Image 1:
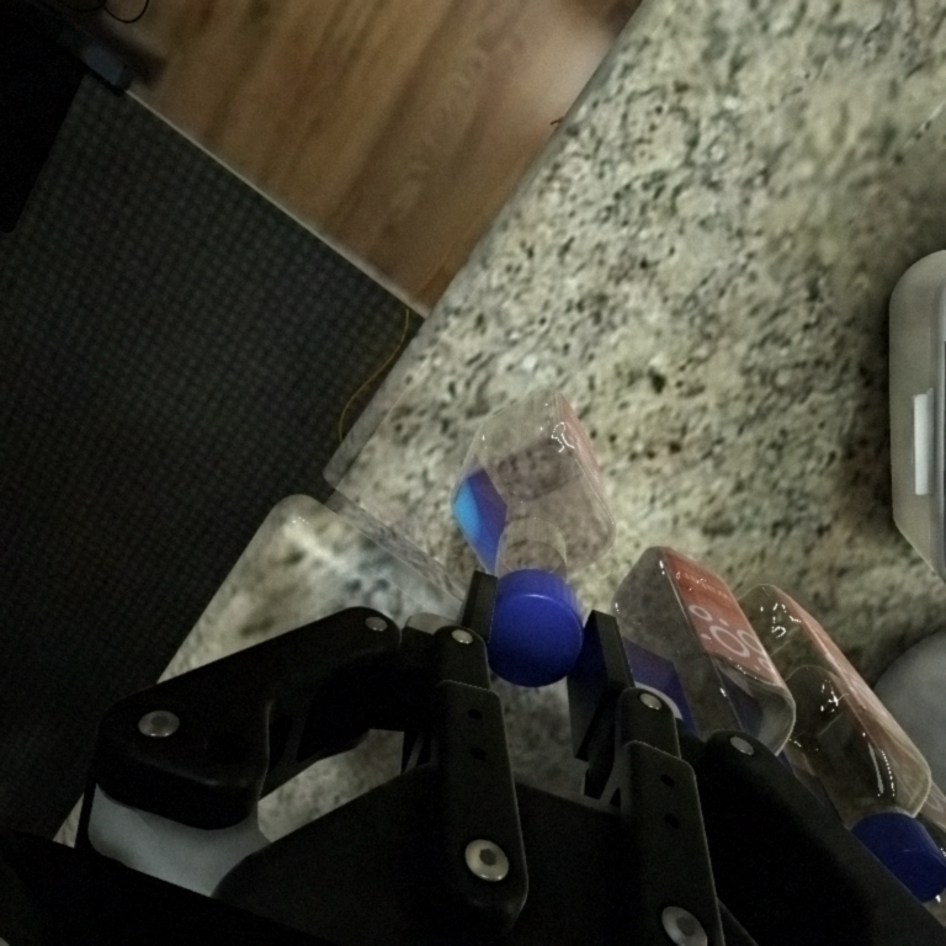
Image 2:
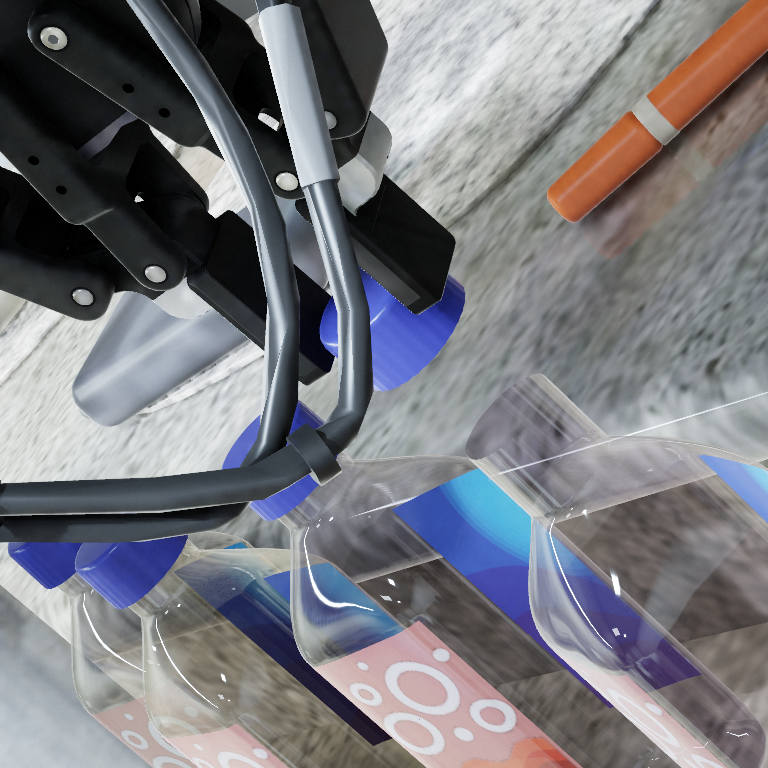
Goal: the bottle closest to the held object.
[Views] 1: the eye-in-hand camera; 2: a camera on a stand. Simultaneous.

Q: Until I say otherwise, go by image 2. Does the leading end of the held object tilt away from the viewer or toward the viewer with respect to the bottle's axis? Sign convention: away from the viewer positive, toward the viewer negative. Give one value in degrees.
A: +6
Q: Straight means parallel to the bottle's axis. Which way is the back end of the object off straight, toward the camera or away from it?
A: Toward the camera, by 6°.
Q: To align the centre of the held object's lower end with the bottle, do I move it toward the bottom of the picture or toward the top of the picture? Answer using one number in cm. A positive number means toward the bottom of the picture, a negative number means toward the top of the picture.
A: -0.07
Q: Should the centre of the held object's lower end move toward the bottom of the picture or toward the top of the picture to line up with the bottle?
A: Up
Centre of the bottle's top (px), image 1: (530, 573)
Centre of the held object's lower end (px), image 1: (530, 616)
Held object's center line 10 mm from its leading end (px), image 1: (530, 630)
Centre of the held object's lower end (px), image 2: (416, 335)
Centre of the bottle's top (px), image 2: (506, 416)
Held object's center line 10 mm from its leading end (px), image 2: (384, 309)
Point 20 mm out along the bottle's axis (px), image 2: (445, 359)
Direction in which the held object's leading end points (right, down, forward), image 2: [0.71, 0.58, 0.40]
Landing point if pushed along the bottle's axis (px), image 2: (504, 418)
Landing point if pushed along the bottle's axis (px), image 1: (532, 572)
